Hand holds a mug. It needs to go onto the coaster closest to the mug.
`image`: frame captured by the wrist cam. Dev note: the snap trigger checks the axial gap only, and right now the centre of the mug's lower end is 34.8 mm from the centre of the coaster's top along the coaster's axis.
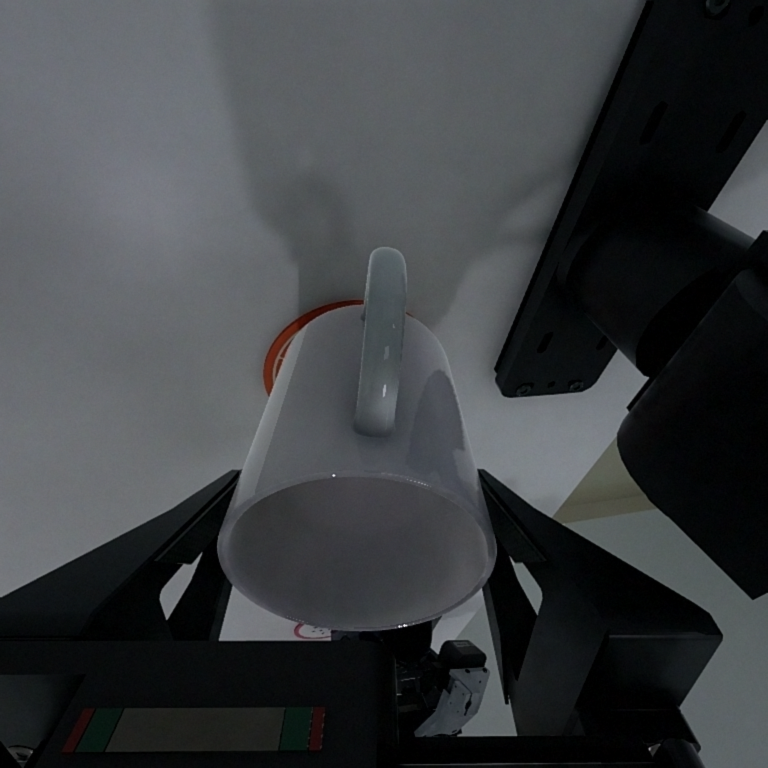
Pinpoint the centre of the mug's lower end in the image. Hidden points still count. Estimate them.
[366, 378]
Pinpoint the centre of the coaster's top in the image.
[351, 374]
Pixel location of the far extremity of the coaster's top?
[365, 426]
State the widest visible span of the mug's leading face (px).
163
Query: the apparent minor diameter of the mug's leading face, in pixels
134
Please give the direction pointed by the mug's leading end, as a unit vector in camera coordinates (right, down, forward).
[-0.01, -0.58, 0.81]
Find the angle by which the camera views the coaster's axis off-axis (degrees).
44
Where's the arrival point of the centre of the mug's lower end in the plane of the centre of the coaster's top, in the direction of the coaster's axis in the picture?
[354, 333]
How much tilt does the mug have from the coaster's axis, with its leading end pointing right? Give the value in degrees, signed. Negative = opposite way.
11
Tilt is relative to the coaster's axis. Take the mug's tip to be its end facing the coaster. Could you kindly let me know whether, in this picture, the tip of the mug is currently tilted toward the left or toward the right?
The tip is tilted toward the right.
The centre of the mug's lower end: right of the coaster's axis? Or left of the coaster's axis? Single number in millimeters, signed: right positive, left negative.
7.1
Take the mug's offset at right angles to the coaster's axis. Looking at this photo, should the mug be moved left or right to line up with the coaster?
It should be moved left.
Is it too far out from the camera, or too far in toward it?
Too far in toward the camera, 29.1 mm.
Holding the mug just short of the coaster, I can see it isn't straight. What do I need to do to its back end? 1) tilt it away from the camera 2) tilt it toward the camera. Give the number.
1
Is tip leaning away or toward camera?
away
